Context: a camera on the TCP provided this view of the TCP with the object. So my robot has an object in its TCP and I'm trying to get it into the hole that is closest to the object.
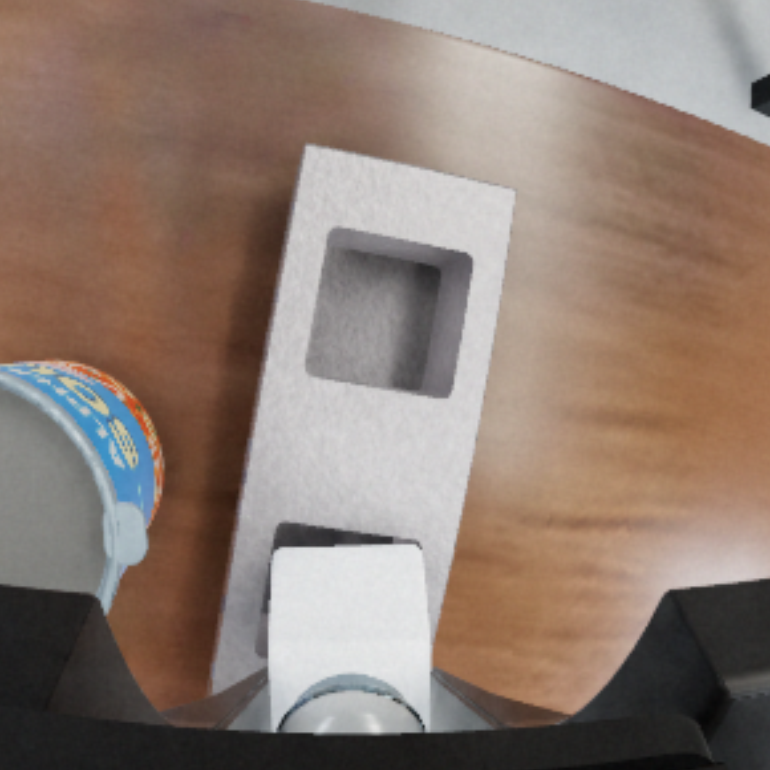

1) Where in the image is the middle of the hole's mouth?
(338, 600)
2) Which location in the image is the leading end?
(348, 612)
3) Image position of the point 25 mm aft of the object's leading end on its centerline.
(349, 653)
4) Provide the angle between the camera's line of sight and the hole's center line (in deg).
20.8
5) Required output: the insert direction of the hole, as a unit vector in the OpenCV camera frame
[-0.09, 0.00, 1.00]
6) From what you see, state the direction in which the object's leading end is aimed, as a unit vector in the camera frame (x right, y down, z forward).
[0.03, -0.03, 1.00]
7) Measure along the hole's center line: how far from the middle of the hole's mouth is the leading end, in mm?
4 mm
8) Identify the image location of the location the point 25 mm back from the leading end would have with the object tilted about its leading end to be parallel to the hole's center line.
(362, 649)
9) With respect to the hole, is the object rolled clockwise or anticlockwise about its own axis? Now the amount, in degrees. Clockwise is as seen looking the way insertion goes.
11.8 degrees anticlockwise
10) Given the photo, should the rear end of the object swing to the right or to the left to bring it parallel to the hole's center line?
Right
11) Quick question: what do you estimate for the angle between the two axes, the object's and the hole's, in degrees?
7.2
